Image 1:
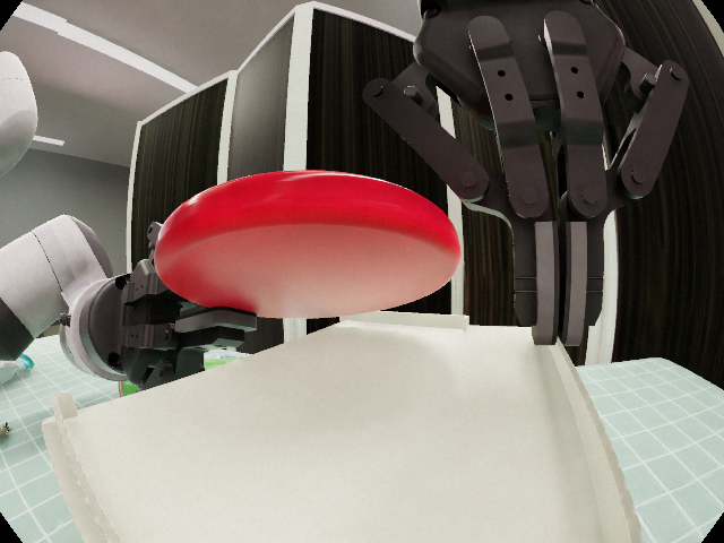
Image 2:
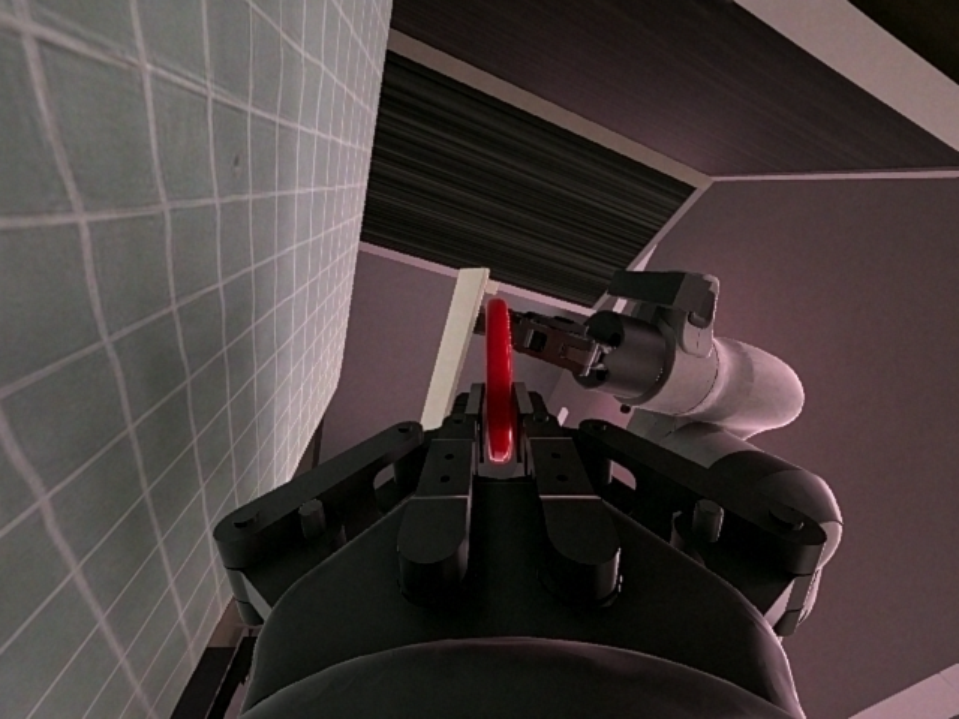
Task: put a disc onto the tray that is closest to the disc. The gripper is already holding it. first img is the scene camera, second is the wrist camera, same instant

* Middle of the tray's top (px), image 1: [383, 381]
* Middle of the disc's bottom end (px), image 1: [308, 291]
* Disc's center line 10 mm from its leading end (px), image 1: [307, 263]
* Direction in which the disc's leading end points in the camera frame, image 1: [0.08, 0.94, -0.33]
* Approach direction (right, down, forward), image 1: [0.03, 1.00, 0.04]
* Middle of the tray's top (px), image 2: [446, 371]
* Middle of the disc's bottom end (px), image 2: [488, 379]
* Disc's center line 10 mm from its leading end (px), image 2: [504, 379]
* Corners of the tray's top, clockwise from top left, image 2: [464, 265], [491, 270], [423, 509], [422, 426]
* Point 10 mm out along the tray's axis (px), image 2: [460, 374]
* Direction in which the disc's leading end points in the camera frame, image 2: [-1.00, 0.02, 0.05]
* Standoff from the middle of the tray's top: 21.5 mm
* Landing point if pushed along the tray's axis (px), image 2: [454, 372]
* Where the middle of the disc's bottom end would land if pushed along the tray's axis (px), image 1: [311, 355]
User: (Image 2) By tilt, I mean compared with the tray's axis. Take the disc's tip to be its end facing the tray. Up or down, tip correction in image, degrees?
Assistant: Up 13°
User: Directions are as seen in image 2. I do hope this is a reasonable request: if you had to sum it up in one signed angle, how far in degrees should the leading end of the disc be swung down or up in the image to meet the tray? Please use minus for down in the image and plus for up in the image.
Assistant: +13°
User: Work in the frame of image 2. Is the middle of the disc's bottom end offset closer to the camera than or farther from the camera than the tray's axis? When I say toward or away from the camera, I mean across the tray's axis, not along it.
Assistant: Closer
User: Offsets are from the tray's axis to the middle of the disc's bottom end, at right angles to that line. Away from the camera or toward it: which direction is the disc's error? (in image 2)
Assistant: Toward the camera.
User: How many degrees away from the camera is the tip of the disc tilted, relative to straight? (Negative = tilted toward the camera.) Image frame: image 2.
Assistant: 18°
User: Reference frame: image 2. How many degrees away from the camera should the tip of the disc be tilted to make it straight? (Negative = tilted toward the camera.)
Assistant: -18°
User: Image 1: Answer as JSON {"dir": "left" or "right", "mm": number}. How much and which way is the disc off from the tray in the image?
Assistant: {"dir": "left", "mm": 20.6}
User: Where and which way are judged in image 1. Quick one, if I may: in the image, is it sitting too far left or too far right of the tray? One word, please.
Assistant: left
